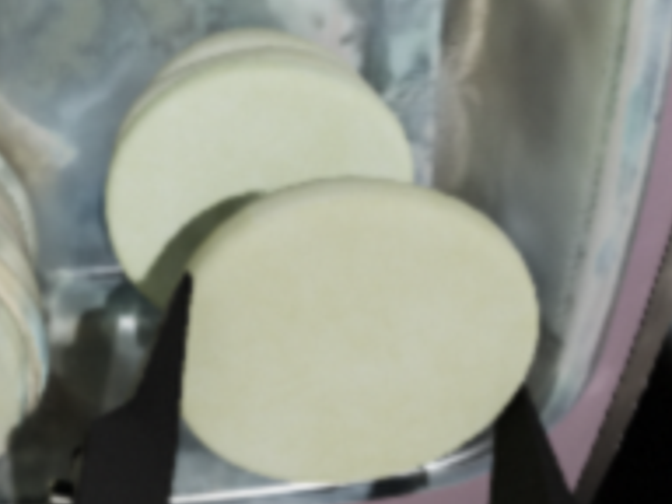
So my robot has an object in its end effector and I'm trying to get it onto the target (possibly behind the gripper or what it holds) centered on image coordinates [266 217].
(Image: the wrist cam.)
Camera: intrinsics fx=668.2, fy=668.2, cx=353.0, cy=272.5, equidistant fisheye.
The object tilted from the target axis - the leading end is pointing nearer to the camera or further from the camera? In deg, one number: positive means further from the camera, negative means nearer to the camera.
-0.3

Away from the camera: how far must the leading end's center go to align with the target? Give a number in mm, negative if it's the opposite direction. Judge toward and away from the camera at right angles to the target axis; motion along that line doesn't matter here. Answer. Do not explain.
-13.2

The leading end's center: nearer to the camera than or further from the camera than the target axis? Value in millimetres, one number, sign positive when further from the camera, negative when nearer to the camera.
13.2

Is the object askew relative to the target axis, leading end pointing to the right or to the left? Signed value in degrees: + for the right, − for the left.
0.4

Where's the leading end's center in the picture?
(353, 337)

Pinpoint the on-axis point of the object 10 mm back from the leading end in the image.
(364, 369)

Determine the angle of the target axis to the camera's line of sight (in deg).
28.0

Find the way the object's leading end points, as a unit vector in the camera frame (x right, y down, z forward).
[-0.20, -0.54, 0.82]

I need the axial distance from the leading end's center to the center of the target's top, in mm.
35.2

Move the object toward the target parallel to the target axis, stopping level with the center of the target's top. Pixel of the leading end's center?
(324, 250)
